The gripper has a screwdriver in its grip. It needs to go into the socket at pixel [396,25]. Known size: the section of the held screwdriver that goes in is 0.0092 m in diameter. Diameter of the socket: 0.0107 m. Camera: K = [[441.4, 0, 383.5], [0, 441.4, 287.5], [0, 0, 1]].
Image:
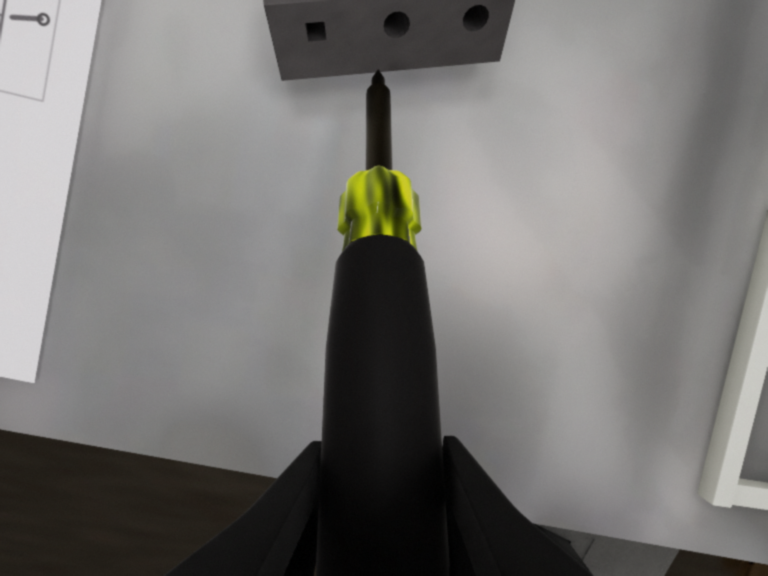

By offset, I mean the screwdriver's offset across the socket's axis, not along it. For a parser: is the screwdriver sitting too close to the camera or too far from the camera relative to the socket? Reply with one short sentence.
It is too far from the camera.

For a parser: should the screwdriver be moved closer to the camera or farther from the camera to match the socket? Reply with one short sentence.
It should be moved closer to the camera.

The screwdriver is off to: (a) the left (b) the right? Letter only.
a

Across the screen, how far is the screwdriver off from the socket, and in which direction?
10.7 mm to the left

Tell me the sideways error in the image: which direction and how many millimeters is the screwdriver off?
Left, 10.7 mm

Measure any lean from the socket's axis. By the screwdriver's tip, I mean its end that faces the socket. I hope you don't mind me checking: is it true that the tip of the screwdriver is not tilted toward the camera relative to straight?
Yes

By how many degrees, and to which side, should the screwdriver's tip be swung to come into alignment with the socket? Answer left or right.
6 degrees, left
